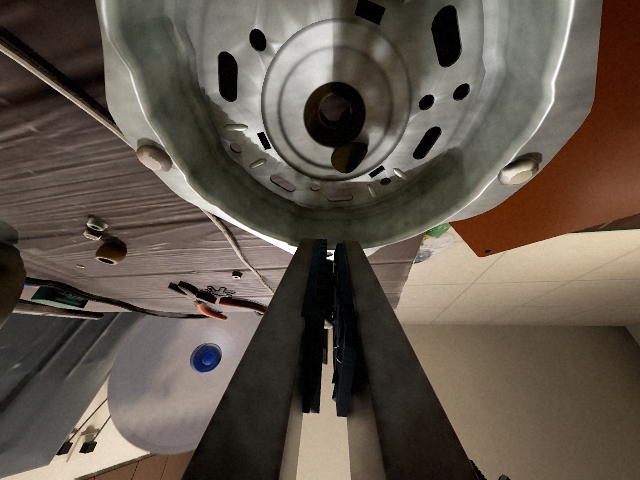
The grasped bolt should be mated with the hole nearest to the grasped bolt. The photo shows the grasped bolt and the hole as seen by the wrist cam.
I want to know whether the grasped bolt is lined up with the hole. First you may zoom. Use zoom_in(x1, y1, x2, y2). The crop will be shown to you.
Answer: zoom_in(260, 190, 380, 310)
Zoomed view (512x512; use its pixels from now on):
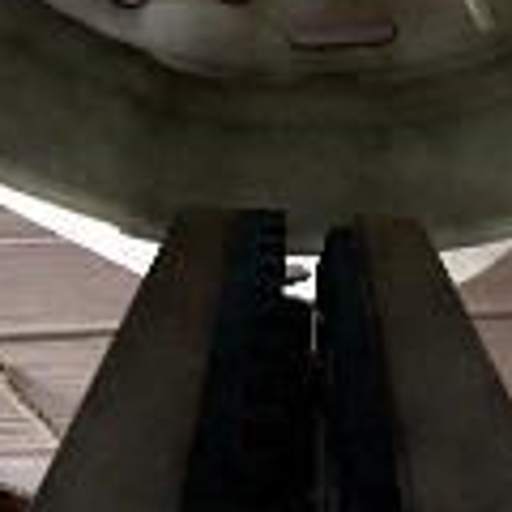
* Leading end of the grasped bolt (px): [292, 300]
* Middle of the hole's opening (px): [288, 274]
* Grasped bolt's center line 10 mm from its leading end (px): [288, 398]
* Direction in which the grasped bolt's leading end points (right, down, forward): [0.06, -0.85, 0.53]
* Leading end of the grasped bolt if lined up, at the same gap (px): [287, 314]
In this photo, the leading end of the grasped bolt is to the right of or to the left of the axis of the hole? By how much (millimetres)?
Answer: 1 mm right
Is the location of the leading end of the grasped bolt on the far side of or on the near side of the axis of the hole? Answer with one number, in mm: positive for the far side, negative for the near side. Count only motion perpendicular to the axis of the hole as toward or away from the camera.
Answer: -3
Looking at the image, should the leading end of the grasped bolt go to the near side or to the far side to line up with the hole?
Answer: Far side
